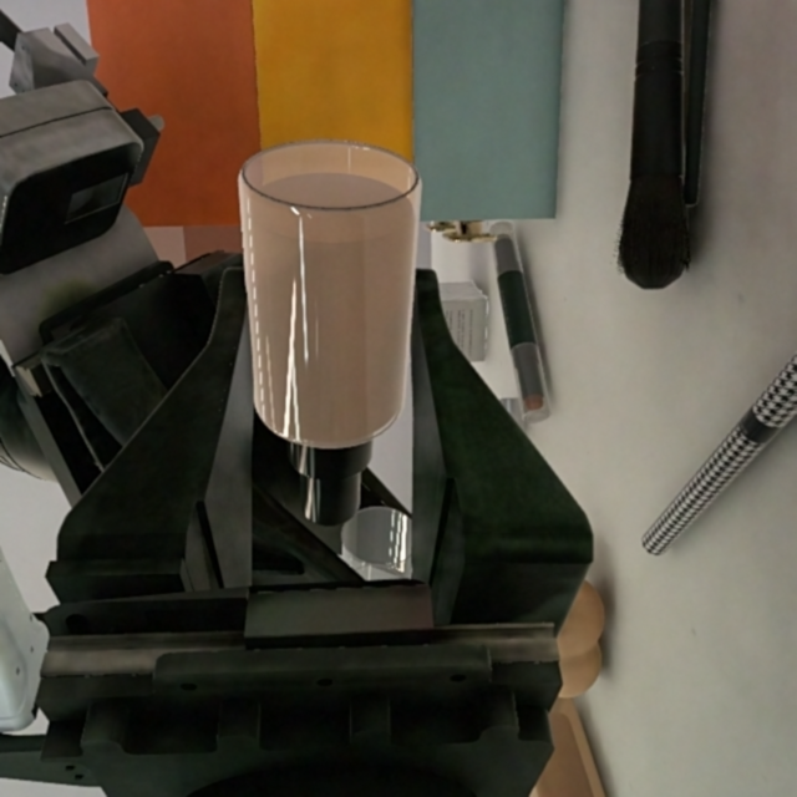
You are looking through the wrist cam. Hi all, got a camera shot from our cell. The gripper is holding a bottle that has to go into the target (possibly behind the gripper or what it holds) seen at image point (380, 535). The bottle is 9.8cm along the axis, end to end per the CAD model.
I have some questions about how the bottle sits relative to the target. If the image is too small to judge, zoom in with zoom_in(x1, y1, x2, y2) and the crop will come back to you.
zoom_in(150, 320, 440, 610)
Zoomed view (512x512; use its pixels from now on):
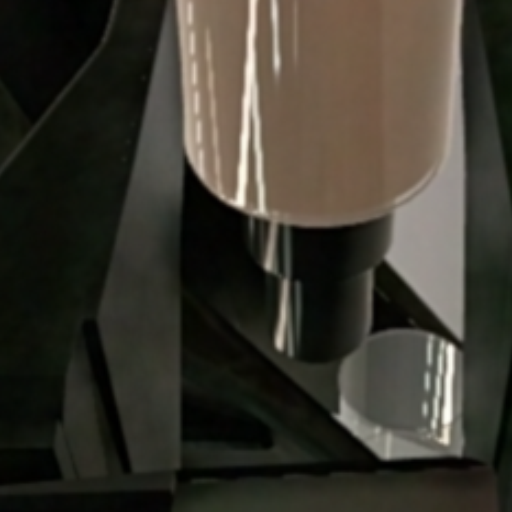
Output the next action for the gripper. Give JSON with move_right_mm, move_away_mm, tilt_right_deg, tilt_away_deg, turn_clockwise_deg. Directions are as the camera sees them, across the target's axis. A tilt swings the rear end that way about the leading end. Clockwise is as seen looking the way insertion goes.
{"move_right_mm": 14.8, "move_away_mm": 1.7, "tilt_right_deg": 1, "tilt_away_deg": -1, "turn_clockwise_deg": 0}
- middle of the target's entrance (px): (407, 379)
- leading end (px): (318, 330)
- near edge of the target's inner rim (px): (405, 431)
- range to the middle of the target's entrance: 23.3 cm
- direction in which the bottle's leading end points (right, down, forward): [-0.06, 0.79, 0.61]
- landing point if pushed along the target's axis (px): (317, 382)
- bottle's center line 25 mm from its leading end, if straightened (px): (323, 214)
